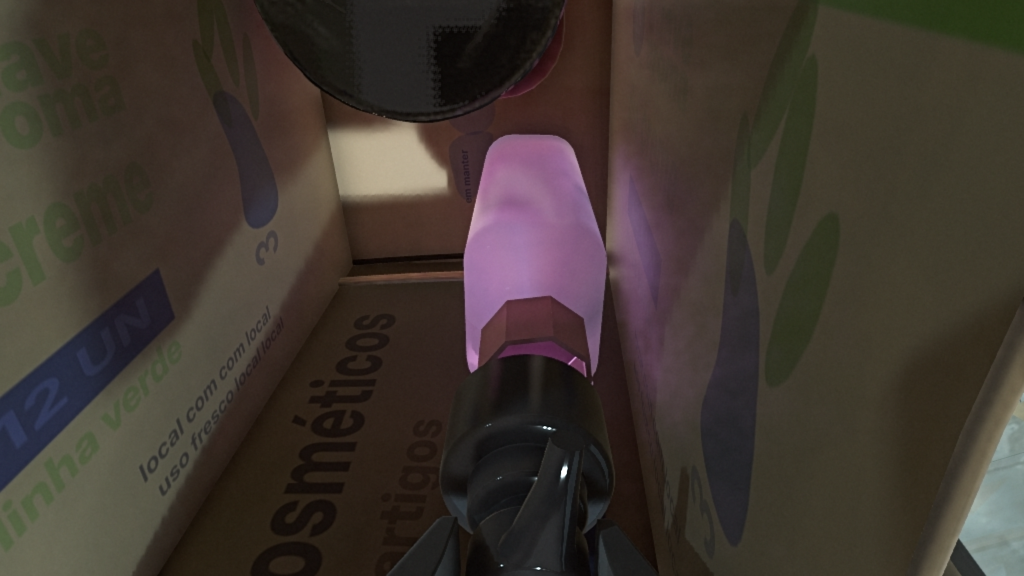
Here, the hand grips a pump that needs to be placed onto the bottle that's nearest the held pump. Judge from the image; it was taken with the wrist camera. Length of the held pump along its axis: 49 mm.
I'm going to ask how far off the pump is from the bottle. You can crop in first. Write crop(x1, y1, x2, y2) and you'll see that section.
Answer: crop(320, 216, 680, 576)
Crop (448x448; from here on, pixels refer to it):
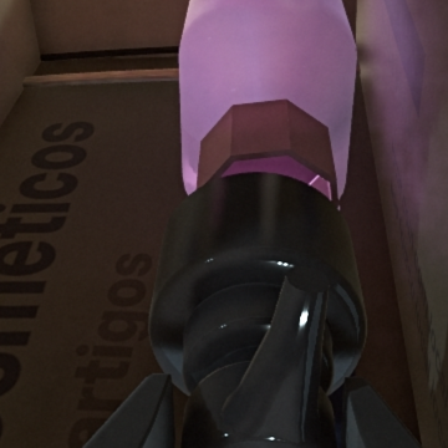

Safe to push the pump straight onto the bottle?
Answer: Not yet. Swing the pump's rear end 4° farther from the camera, pivoting on its leading end. Shift the pump 2.5 mm right. Then guide it straight on.
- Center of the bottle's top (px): (268, 210)
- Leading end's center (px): (256, 253)
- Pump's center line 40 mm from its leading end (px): (258, 431)
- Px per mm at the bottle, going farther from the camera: 4.0
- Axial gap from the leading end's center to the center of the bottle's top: 12.0 mm
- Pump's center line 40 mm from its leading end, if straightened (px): (260, 443)
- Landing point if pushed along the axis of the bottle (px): (256, 212)
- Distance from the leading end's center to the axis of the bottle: 2.6 mm
